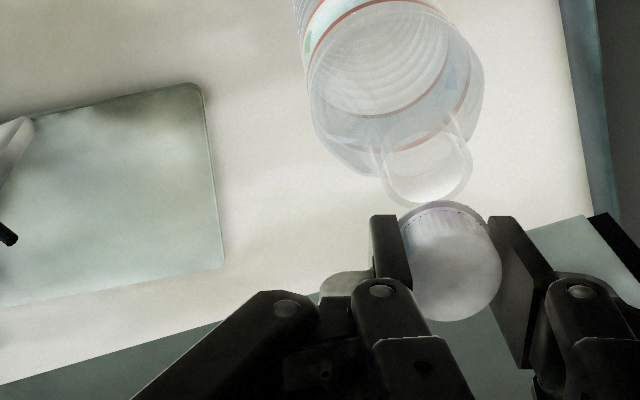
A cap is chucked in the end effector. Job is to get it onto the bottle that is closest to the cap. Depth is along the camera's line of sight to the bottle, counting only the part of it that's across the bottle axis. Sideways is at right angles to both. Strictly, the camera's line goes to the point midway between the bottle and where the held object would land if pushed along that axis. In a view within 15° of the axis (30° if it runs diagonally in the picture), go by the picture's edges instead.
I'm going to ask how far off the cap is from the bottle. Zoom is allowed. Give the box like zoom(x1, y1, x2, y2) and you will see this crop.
zoom(290, 80, 540, 330)
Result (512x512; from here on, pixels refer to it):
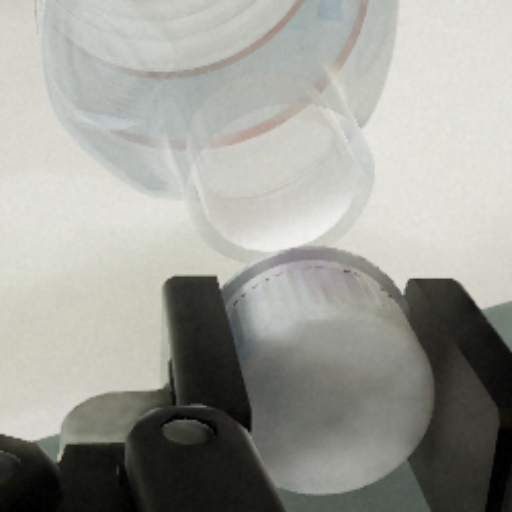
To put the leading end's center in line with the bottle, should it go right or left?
Right
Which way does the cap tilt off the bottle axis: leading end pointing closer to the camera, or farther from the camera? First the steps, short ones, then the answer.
If it were straight, the cap would be seen about 42° from end-on
It's seen about 28° from end-on
Its tail end leans 42 - 28 = 14° closer to the camera, so its leading end points farther from the camera
Answer: Farther
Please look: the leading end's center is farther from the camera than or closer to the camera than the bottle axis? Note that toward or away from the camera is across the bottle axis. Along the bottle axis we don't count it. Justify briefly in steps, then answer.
Leading end at x=304, y=343, bottle at x=280, y=187
Gap along the axis ≈ 25.2 mm
Pushed straight on, it lands at x=261, y=232
Its miss has a component of 34.6 px farther from the camera
Scale that way ≈ 5.68 px/mm
Offset = 34.6 / 5.68 = 6.1 mm
Answer: Farther
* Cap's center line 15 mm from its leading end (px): x=326, y=400
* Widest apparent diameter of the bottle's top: 161 px
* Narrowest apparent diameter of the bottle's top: 128 px
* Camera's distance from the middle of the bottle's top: 18.8 cm
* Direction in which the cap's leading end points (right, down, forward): [0.00, -0.38, 0.92]
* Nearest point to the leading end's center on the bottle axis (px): x=326, y=295
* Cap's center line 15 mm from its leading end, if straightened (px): x=335, y=423
